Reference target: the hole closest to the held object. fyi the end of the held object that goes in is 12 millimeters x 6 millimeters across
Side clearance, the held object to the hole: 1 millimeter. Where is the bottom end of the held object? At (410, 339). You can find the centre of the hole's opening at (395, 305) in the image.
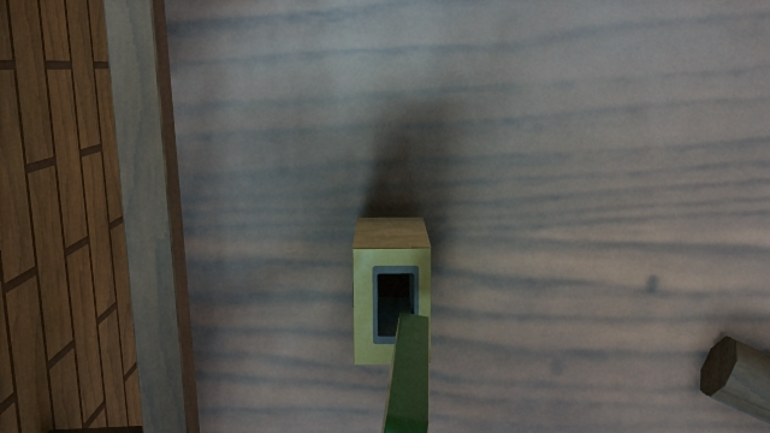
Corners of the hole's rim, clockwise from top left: (376, 273), (414, 273), (414, 336), (377, 336)
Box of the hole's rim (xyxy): [376, 273, 414, 336]
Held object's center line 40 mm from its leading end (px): (404, 408)
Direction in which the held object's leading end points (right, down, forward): [0.05, -0.14, 0.99]
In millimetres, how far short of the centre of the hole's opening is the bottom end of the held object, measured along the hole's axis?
Hard to tell from nearly end-on: about 2 to 23 mm. A look from the side would settle it.
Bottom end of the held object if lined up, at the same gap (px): (396, 322)
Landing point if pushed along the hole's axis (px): (408, 321)
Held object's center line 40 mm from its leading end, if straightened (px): (417, 413)
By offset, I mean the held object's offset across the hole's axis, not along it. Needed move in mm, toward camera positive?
3.9 mm
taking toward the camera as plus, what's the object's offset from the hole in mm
-3.9 mm
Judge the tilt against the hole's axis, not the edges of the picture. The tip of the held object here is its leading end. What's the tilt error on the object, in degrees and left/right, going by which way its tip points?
3° right
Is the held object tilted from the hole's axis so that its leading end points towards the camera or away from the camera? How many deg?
Away, 1 degree
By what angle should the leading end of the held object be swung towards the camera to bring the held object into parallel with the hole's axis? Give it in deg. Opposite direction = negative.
1
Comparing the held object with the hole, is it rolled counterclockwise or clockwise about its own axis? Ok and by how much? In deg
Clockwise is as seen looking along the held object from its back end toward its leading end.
Clockwise, 10 degrees
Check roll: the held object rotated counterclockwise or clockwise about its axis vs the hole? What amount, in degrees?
Clockwise, 10 degrees
